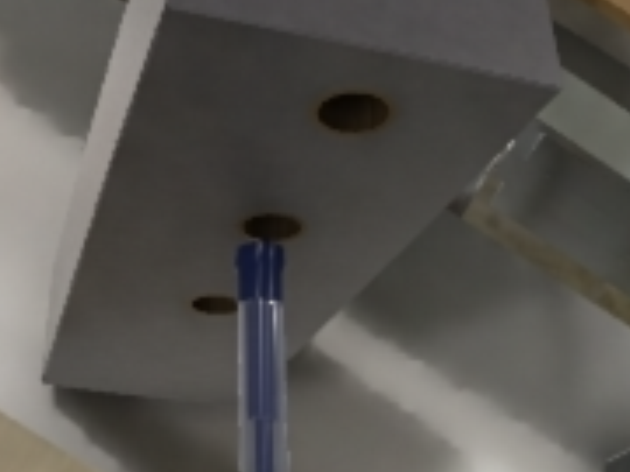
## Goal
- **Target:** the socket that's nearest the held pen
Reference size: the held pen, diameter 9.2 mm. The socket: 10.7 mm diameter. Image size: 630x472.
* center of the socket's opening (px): [271, 227]
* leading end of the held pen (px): [259, 250]
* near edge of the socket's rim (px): [271, 214]
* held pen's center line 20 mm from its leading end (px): [261, 361]
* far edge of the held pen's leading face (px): [259, 259]
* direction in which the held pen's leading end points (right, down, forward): [-0.04, -0.88, 0.47]
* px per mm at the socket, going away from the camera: 2.5
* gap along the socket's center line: 5.7 mm
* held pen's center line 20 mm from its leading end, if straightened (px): [258, 359]
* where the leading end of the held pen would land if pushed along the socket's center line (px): [260, 222]
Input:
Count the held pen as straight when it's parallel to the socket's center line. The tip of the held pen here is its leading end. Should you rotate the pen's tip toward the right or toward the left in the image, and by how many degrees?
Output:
Toward the right, 2°
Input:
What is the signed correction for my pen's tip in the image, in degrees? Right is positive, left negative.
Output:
2°
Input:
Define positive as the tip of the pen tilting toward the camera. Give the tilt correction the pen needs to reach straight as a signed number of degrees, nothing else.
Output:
-4
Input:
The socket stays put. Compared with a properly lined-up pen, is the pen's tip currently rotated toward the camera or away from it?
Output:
The tip is rotated 4° toward the camera.
